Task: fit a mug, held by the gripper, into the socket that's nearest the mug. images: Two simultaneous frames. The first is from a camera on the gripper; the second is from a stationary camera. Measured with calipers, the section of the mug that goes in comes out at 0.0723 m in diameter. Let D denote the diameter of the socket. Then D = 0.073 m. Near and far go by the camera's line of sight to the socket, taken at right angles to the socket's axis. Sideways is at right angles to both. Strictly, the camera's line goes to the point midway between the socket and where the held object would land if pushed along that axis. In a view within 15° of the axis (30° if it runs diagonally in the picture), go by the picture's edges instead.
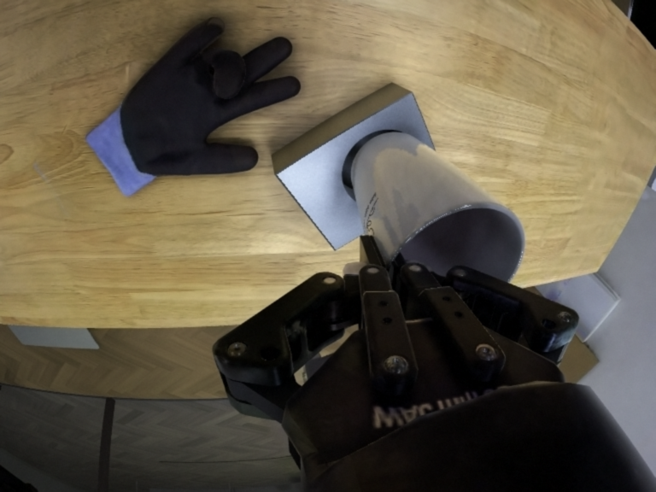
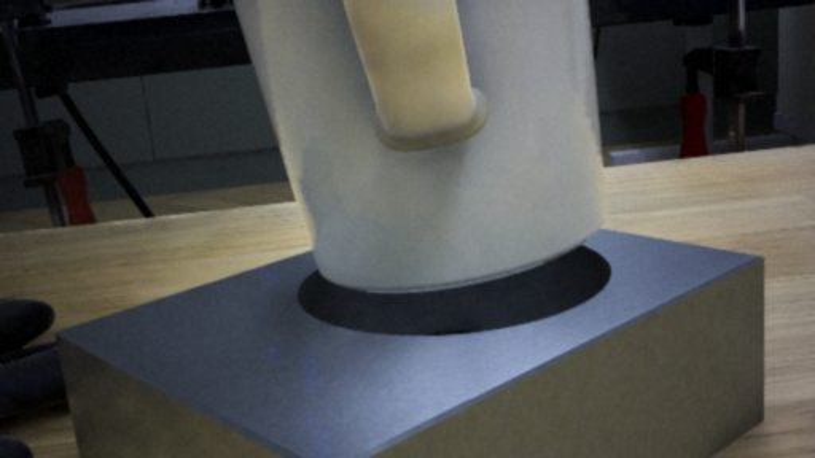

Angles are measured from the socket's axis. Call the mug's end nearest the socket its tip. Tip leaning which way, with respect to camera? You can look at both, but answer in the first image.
Away from the camera.
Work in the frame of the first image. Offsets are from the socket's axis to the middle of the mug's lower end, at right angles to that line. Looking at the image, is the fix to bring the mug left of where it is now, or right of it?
The fix is to bring it left.
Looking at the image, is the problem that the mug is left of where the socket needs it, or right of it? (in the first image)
It's right of it.
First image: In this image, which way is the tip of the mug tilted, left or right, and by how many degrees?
Right, 3 degrees
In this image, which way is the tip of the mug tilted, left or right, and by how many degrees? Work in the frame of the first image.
Right, 3 degrees
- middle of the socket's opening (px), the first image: [383, 170]
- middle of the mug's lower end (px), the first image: [391, 170]
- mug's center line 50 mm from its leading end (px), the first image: [411, 200]
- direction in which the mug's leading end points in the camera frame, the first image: [-0.12, -0.60, 0.79]
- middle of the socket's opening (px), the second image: [452, 276]
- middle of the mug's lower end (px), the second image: [462, 242]
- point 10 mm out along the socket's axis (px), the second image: [449, 235]
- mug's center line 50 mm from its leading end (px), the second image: [419, 31]
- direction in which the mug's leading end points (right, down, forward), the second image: [0.20, 0.95, 0.25]
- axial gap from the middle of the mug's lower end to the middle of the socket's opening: 0.007 m
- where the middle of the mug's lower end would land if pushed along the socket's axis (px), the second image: [464, 270]
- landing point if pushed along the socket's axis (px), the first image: [387, 167]
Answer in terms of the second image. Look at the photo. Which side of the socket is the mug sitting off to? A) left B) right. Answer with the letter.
B
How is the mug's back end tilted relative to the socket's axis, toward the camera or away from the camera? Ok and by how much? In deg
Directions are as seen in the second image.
away, 1 degree
